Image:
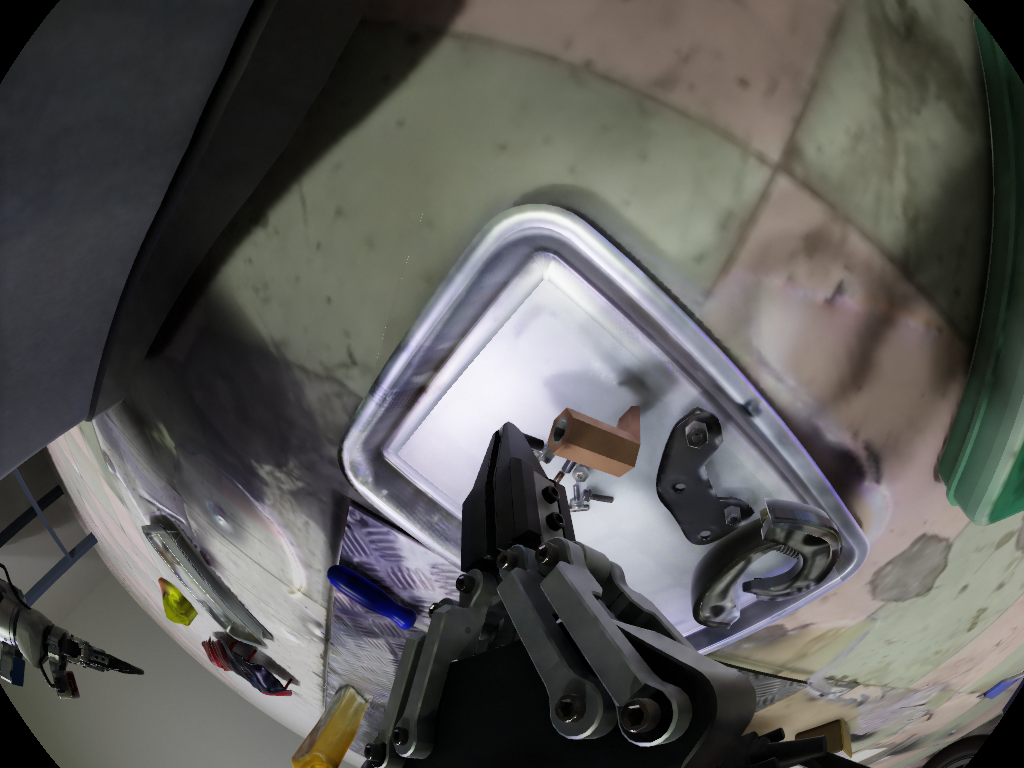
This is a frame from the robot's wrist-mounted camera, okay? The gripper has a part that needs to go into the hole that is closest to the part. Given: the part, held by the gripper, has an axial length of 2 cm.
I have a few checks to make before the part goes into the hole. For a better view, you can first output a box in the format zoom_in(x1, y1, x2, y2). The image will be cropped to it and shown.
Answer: zoom_in(480, 400, 580, 500)
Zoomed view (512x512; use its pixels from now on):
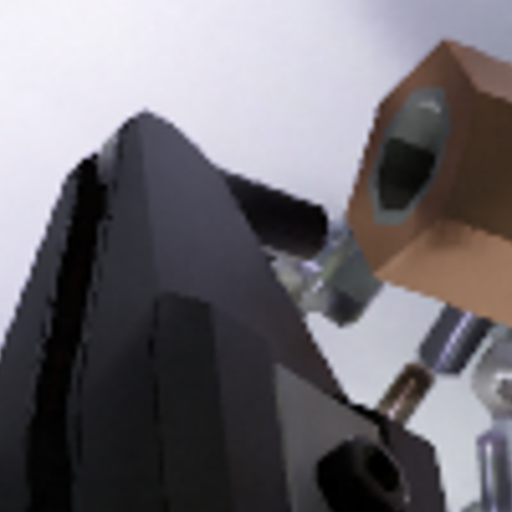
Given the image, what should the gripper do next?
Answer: Swing the part's rear end 13° further from the camera, pivoting on its leading end. Shift the part 8.4 mm toward the top of the picture and 4.7 mm nearer to the camera. Then push it straight in.
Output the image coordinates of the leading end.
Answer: x=312, y=233
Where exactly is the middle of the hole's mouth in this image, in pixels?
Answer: x=409, y=155
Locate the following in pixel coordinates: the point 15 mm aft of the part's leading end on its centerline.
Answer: x=162, y=177
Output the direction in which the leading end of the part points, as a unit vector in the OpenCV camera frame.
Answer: [0.79, 0.36, 0.49]
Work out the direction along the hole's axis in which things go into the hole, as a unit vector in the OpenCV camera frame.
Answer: [0.88, 0.37, 0.29]
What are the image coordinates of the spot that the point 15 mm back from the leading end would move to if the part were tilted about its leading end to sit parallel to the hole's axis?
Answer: x=144, y=171
